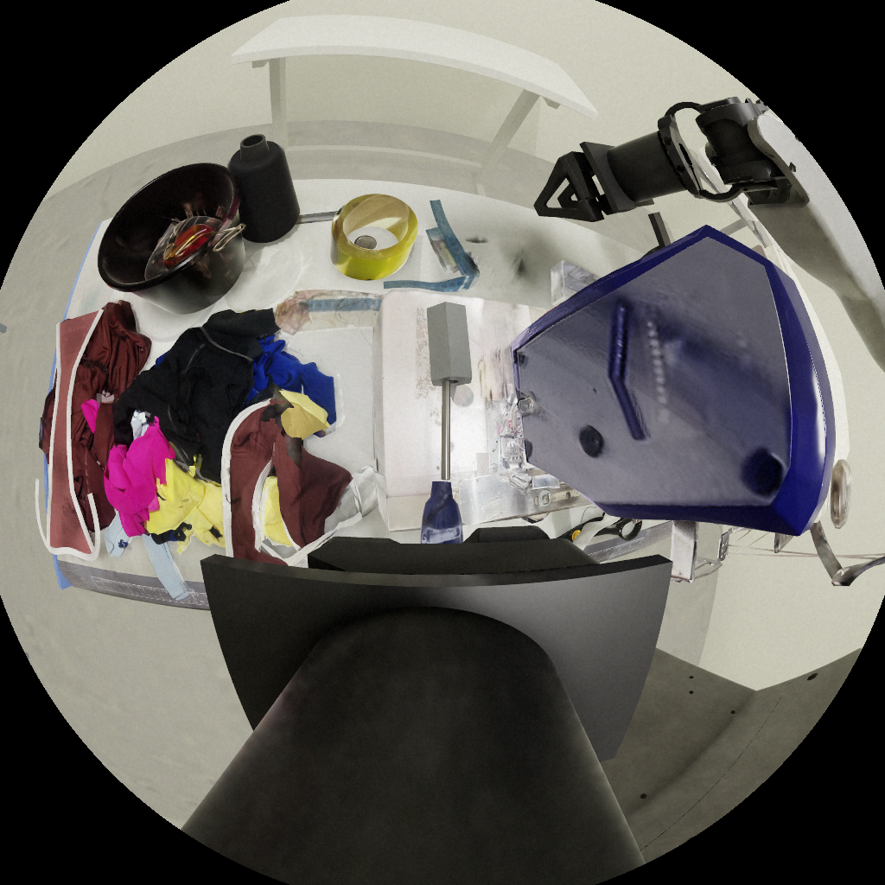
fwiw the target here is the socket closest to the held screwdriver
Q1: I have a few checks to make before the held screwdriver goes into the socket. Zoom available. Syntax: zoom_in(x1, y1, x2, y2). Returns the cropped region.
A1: zoom_in(410, 350, 510, 450)
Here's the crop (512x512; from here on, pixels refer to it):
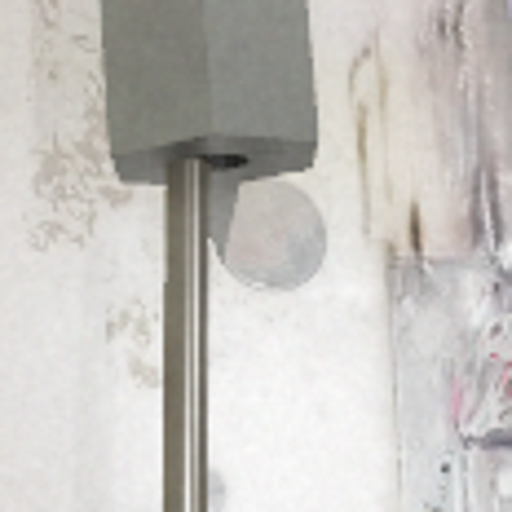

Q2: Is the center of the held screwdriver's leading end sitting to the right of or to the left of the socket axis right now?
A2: Left

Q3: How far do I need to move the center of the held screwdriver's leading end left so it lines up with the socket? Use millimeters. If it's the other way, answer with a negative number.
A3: -2.9
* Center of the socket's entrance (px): (215, 162)
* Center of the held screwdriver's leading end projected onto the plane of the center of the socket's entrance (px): (187, 158)

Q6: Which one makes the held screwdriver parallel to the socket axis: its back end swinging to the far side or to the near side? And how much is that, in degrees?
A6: Far side, 6 degrees

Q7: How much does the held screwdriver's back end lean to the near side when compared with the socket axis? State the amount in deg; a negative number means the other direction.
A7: 6

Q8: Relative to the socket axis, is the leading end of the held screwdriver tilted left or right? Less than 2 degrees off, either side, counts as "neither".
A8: Right

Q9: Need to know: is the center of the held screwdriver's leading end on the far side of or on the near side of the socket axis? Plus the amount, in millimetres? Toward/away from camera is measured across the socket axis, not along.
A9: Near side, 2.9 mm
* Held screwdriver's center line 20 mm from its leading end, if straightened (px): (201, 351)
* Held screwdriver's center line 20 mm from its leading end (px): (188, 348)
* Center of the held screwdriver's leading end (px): (187, 163)
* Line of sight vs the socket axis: 76 degrees
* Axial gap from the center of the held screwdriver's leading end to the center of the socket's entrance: 0.5 mm
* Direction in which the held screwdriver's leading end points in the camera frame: [0.00, -0.99, 0.15]
